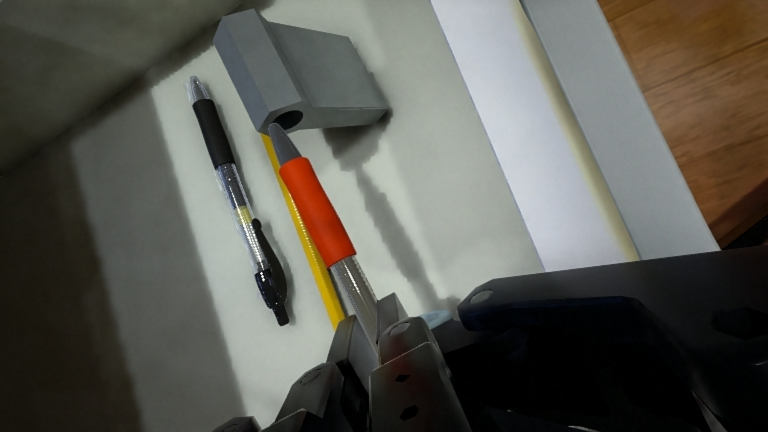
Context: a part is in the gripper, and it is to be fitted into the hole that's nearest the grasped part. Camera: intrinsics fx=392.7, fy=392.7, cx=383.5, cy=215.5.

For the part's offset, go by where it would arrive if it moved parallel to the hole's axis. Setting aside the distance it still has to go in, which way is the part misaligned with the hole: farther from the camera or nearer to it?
Nearer
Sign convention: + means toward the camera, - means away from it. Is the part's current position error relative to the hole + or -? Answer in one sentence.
The error is +.
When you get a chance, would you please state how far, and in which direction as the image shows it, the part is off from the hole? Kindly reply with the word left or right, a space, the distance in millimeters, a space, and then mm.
left 5.4 mm
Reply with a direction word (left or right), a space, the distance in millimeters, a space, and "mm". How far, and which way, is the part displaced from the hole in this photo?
left 5.4 mm
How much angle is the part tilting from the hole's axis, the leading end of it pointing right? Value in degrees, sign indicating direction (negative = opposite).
0
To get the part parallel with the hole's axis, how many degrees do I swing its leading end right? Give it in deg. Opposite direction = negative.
0
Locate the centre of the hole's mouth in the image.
(287, 120)
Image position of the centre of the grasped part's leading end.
(273, 125)
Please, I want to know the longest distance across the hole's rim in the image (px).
35
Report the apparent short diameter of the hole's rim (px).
17
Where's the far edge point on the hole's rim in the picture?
(290, 128)
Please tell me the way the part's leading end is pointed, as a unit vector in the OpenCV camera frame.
[-0.47, -0.86, 0.19]
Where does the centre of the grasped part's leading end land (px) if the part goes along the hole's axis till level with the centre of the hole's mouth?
(272, 124)
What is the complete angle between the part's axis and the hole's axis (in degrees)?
1
